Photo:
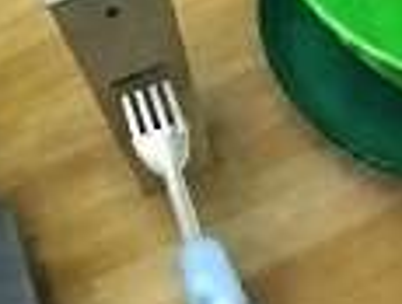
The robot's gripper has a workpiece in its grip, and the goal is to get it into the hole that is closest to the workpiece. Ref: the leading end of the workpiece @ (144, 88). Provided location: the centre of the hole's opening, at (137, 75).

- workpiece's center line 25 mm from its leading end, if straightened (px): (170, 148)
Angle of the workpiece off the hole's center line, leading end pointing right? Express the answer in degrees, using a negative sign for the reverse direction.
4
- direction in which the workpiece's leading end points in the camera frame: [-0.26, -0.90, 0.34]
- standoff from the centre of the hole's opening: 3 mm
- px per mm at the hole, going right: 3.0
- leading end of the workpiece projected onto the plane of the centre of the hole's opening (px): (141, 80)
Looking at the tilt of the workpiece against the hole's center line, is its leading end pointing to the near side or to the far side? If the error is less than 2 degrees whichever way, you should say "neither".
near side
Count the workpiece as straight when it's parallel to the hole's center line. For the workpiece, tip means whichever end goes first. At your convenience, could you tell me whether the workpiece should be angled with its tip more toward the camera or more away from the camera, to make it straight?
Away
